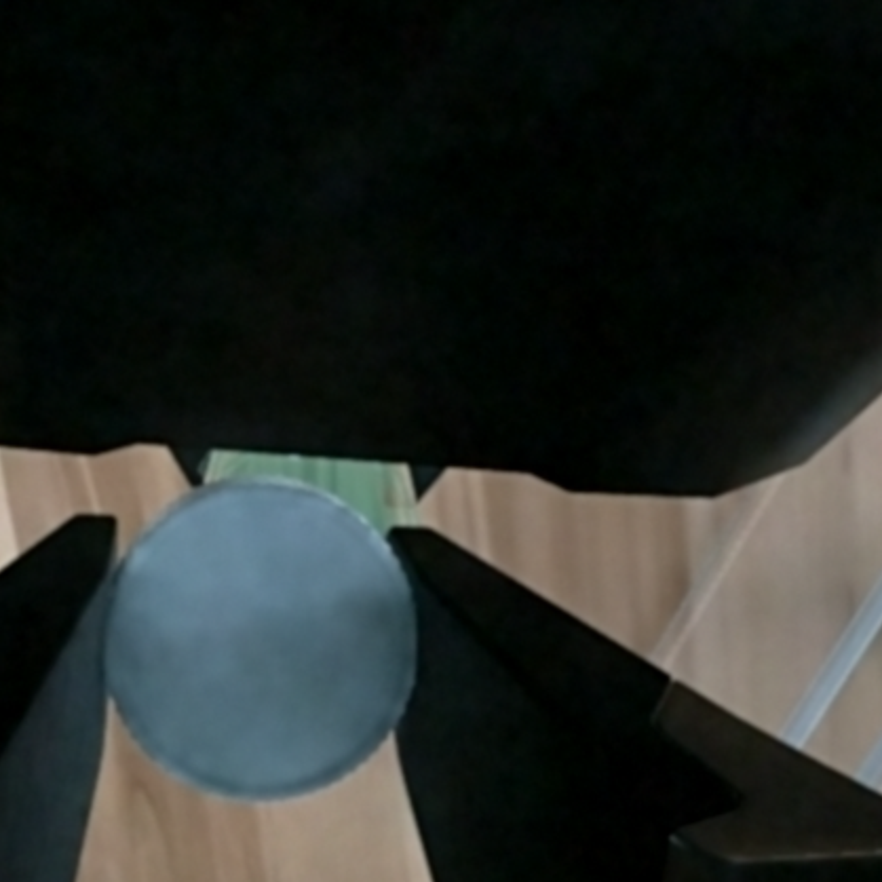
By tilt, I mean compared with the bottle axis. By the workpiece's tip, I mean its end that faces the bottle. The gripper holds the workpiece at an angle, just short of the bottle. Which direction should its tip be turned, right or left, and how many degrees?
Right, 6 degrees

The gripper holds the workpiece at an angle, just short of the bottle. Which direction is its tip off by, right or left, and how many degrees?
Left, 6 degrees

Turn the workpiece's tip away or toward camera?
toward

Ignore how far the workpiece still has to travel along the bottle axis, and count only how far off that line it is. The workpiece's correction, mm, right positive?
4.3 mm

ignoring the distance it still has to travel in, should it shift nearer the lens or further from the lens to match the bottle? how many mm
nearer the lens, 1.2 mm
